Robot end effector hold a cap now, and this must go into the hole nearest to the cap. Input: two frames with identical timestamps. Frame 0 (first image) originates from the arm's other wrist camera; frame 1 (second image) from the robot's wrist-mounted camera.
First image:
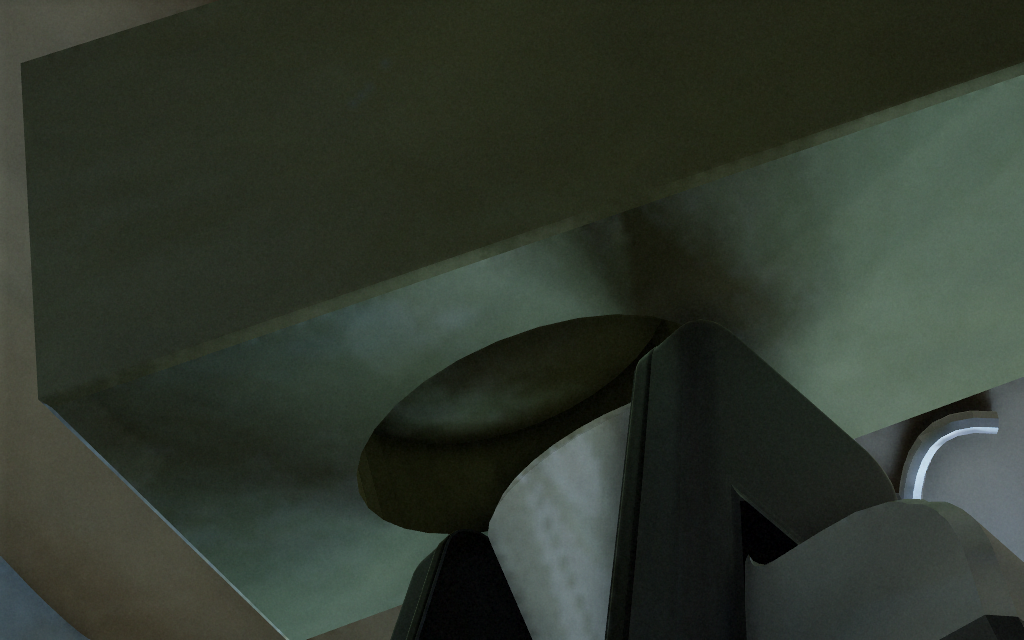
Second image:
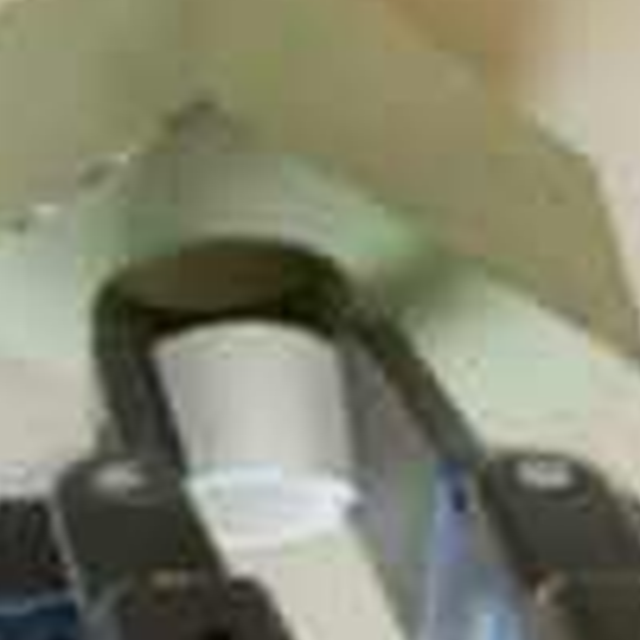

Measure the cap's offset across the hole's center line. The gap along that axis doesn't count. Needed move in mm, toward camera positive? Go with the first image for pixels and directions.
5 mm

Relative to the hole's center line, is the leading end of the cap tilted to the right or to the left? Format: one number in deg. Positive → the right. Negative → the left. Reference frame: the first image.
-4

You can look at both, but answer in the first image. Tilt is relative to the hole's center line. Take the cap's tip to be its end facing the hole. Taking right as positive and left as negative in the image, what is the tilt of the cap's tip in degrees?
-4°

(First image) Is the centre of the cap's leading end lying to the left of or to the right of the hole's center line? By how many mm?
5 mm right

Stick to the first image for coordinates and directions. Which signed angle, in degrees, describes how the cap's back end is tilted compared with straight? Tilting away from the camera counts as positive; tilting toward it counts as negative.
+4°

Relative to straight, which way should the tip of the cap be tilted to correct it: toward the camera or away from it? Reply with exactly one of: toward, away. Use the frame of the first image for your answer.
away
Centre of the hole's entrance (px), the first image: (541, 436)
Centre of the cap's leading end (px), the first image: (621, 469)
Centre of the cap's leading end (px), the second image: (227, 365)
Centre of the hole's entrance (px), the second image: (221, 312)
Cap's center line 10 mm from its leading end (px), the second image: (236, 441)
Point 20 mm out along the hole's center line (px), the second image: (237, 464)
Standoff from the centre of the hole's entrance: 3 mm
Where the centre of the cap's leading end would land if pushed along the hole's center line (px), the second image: (225, 342)
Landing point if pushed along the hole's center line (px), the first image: (607, 438)

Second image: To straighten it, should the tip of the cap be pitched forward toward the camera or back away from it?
The tip should be pitched back away from the camera.

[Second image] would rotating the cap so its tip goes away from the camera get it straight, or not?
yes
